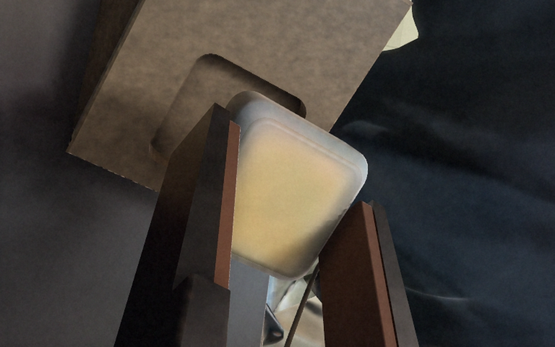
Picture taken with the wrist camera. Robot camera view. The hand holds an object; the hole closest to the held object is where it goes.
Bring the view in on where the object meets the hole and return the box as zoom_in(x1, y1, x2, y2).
zoom_in(70, 0, 390, 320)
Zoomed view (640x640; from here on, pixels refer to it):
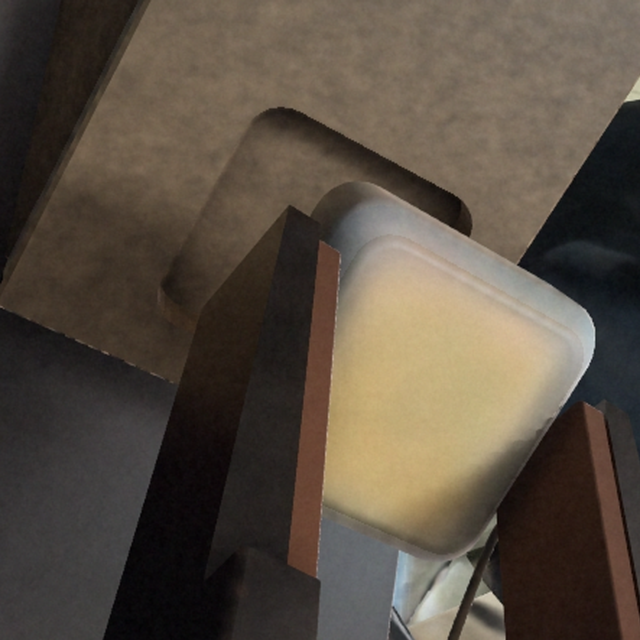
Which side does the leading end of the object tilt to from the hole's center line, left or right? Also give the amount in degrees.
Left, 8 degrees
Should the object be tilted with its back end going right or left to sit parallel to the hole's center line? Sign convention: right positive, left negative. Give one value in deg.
-8
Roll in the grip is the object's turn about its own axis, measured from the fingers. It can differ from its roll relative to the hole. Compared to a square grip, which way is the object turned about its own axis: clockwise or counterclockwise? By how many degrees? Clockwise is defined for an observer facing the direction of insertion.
Counterclockwise, 3 degrees
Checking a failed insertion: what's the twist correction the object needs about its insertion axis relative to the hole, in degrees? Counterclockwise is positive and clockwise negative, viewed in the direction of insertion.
2°
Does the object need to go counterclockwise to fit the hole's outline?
Yes
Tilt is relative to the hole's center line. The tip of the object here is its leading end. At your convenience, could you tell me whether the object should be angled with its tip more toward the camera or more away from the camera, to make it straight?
Toward
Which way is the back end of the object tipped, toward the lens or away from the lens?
Toward the lens
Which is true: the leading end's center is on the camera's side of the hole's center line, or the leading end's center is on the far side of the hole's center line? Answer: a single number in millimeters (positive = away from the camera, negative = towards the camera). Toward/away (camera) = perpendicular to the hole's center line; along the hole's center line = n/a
0
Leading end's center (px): (387, 362)
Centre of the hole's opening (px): (316, 261)
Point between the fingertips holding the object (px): (423, 369)
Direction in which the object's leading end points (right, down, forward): [-0.27, -0.31, 0.91]
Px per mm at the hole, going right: 7.1
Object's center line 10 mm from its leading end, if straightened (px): (401, 403)
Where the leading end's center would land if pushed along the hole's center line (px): (351, 250)
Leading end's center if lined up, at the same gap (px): (343, 376)
